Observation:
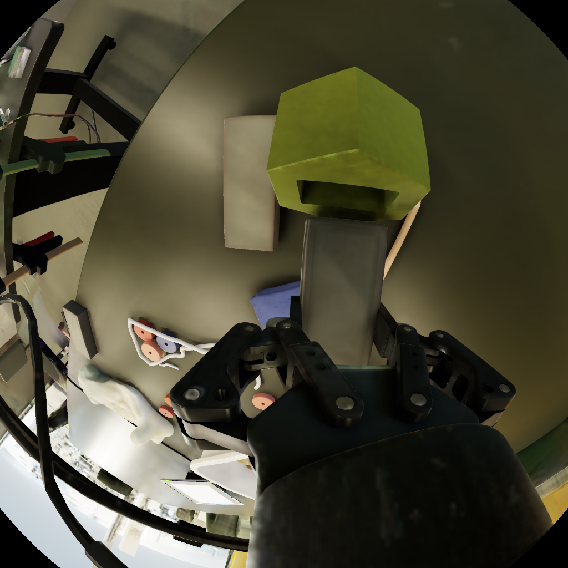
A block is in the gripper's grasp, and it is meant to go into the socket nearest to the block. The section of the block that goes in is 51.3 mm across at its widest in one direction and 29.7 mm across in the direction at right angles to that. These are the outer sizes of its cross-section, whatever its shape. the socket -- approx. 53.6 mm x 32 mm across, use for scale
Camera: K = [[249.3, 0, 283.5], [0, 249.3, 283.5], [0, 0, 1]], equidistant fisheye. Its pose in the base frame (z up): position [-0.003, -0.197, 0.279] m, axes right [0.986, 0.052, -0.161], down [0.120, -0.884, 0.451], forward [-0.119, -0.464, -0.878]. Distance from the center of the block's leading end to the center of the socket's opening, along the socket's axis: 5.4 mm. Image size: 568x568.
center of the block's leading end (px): (344, 220)
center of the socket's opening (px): (345, 197)
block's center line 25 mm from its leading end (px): (341, 259)
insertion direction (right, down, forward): [0.12, -0.99, 0.06]
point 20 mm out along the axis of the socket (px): (343, 231)
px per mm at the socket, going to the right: 1.8
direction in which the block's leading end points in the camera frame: [0.07, -0.98, -0.17]
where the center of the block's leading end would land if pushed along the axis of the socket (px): (345, 213)

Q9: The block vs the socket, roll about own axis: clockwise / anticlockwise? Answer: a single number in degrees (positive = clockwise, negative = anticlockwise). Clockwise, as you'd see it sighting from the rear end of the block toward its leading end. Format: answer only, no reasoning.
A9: 6

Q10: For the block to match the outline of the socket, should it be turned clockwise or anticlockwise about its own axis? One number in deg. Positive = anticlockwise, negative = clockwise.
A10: 6

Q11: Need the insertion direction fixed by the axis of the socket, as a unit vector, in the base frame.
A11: [-0.01, 0.86, -0.52]

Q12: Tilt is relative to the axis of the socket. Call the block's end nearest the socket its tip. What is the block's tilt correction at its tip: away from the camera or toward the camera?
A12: The tip needs 14° away from the camera.

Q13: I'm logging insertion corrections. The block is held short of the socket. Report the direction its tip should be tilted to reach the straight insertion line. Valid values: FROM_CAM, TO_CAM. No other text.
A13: FROM_CAM

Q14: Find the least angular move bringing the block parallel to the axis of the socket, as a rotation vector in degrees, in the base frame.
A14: [-14, -1, -1]

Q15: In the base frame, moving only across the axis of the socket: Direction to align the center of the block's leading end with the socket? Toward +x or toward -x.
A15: -x

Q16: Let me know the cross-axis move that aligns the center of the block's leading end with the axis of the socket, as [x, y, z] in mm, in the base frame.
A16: [-2.6, 12.9, 21.4]

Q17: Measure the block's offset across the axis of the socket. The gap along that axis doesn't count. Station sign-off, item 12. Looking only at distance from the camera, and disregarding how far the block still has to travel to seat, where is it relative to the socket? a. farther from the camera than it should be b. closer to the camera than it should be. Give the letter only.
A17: a

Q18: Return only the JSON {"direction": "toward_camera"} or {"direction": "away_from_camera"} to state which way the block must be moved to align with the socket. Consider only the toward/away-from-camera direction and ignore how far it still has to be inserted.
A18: {"direction": "toward_camera"}
